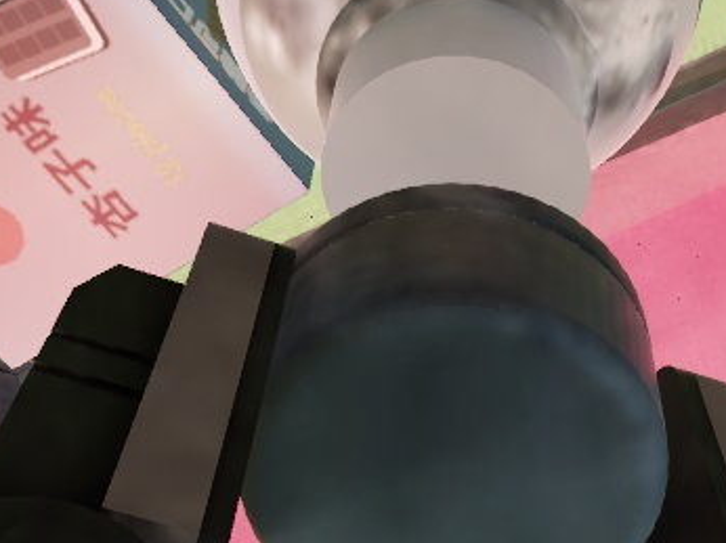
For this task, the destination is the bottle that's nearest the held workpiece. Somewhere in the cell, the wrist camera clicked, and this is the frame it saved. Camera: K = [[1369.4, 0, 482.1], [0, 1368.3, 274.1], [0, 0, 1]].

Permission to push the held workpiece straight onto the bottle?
Not yet. Swing the held workpiece's tail end 4° further from the camera, pivoting on its leading end. Then guide it straight on.
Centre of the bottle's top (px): [455, 180]
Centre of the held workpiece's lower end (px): [452, 356]
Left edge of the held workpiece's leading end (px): [256, 355]
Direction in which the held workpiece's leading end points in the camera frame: [-0.02, -0.48, 0.87]
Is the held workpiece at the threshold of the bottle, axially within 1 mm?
No
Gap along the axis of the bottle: 29.6 mm
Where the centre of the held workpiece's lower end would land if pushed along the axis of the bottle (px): [455, 180]
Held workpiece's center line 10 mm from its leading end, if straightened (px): [451, 435]
